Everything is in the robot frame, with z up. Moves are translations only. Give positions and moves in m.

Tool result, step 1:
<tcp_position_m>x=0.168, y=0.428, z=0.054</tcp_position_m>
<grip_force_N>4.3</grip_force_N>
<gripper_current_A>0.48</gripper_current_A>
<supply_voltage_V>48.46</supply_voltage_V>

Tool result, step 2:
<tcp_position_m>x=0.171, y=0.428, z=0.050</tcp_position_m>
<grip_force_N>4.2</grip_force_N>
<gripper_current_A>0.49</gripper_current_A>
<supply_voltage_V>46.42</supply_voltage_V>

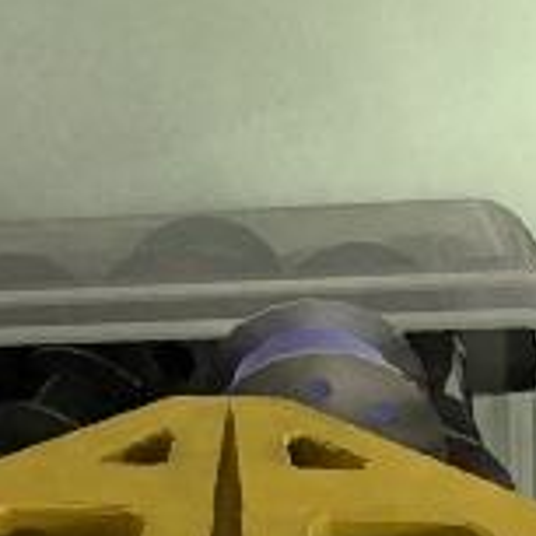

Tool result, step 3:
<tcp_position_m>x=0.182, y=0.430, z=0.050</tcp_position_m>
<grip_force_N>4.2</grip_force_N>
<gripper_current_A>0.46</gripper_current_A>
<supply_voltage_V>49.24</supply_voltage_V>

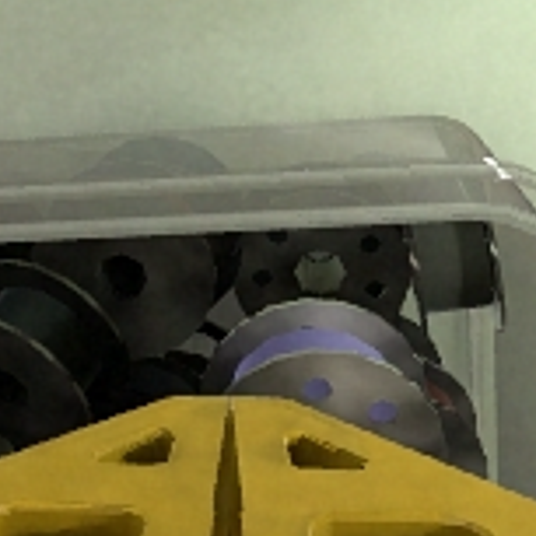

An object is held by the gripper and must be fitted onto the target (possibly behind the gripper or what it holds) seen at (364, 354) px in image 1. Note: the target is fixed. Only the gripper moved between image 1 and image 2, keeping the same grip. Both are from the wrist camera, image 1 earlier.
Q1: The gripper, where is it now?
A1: x=0.182, y=0.430, z=0.050
